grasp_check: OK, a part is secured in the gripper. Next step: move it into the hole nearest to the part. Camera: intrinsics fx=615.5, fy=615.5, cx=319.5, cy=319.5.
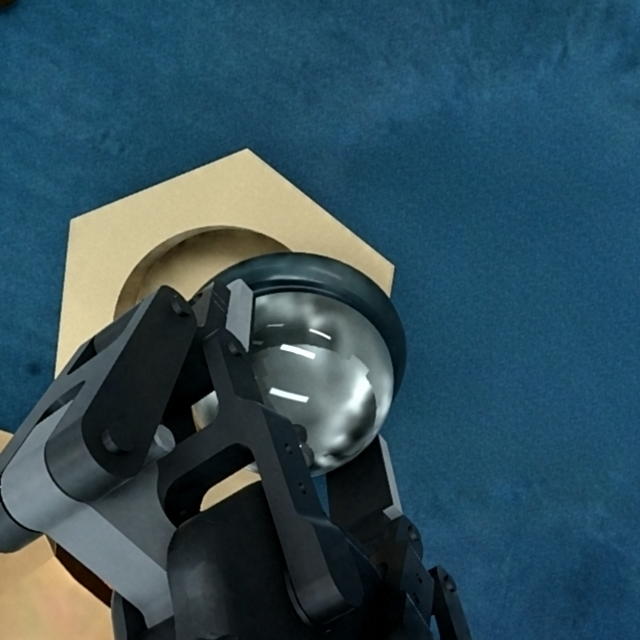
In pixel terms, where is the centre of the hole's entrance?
(223, 335)
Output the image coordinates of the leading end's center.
(290, 359)
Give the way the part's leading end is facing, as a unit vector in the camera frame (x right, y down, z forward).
[-0.07, -0.48, 0.88]
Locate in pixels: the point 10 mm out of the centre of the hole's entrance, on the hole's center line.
(220, 339)
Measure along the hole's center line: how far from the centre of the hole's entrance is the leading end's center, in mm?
Can't tell exactly from nearly end-on: probably 4 to 29 mm. A look from the side would help.
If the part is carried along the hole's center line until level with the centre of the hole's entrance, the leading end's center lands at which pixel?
(290, 349)
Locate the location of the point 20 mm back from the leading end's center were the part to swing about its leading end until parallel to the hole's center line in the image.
(290, 369)
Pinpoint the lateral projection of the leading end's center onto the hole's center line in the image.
(216, 343)
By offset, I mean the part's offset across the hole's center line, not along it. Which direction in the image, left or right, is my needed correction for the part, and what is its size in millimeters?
Left, 26 mm
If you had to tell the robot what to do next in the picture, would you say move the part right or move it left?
I'd say move it left.
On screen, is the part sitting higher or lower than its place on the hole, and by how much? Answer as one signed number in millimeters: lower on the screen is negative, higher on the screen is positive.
-6 mm
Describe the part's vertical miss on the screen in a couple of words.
Too far down
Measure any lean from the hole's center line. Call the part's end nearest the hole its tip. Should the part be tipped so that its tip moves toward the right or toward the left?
Its tip should move toward the right.
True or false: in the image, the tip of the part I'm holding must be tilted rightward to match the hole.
True
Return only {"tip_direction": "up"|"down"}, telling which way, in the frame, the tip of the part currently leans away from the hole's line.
{"tip_direction": "up"}
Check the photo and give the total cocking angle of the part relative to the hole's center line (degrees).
22
